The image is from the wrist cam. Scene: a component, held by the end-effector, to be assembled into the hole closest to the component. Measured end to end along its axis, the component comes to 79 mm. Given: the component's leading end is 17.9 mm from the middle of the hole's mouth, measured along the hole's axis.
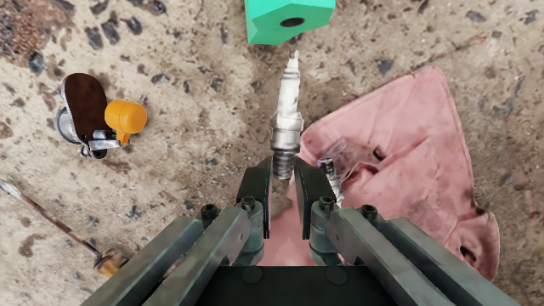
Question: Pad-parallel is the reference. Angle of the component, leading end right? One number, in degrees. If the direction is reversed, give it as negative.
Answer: 7
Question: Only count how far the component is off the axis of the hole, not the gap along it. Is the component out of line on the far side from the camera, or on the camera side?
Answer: On the camera side, 9.2 mm.
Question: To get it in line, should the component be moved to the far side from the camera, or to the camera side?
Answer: To the far side from the camera, 9.2 mm.
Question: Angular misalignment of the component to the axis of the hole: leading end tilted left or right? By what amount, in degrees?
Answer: 10 deg right
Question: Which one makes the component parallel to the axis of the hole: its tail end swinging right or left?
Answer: Right
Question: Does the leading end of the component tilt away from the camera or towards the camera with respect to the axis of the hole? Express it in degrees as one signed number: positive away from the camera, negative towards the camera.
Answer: 5
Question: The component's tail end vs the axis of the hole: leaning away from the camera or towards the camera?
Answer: Towards
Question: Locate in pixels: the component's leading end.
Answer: (294, 51)
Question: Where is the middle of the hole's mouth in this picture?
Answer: (292, 22)
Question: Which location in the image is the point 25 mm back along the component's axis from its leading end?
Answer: (288, 94)
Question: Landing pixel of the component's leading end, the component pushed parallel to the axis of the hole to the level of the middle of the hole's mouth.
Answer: (293, 16)
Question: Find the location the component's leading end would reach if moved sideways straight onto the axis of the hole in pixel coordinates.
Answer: (293, 54)
